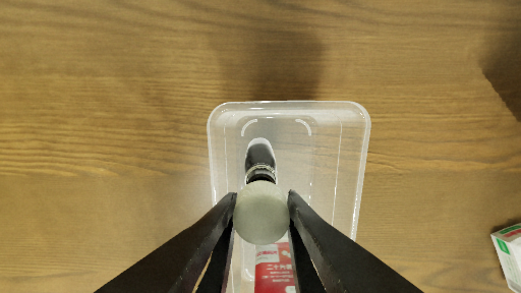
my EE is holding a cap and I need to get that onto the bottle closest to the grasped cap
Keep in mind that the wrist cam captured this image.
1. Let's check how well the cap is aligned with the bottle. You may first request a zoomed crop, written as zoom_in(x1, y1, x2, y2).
zoom_in(200, 150, 330, 280)
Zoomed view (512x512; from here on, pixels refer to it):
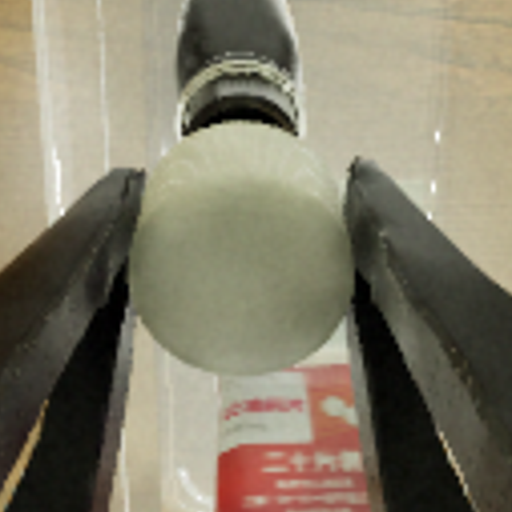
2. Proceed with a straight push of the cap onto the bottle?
Not yet. Move the cap 6.5 mm away from the camera. Then slide it straight on.
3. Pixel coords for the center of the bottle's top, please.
(241, 150)
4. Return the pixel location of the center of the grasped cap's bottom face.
(241, 214)
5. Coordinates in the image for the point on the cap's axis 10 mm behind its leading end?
(241, 254)
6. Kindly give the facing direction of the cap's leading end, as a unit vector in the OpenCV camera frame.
[0.01, -0.19, 0.98]
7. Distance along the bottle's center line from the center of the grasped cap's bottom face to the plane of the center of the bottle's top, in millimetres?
33.0 mm
